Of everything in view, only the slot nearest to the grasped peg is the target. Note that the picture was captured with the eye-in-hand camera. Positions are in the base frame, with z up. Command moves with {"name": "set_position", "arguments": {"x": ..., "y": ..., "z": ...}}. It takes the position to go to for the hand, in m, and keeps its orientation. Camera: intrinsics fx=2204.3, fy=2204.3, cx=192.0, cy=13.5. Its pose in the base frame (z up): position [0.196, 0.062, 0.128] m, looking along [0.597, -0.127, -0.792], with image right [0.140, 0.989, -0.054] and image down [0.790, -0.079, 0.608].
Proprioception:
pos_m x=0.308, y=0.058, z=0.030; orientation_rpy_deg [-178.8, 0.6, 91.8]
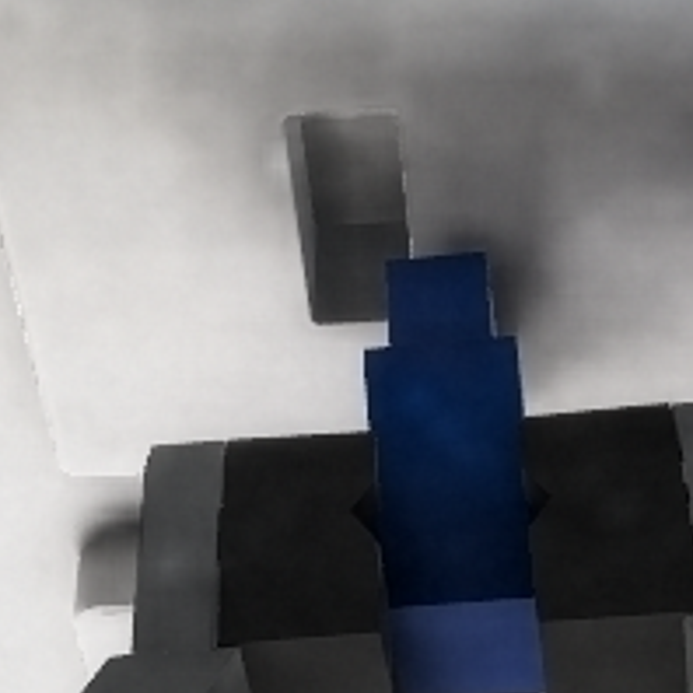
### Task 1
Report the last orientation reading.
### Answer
[-178.8, 0.6, 91.8]
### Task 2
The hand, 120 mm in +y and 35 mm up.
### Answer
{"name": "set_position", "arguments": {"x": 0.308, "y": 0.178, "z": 0.065}}
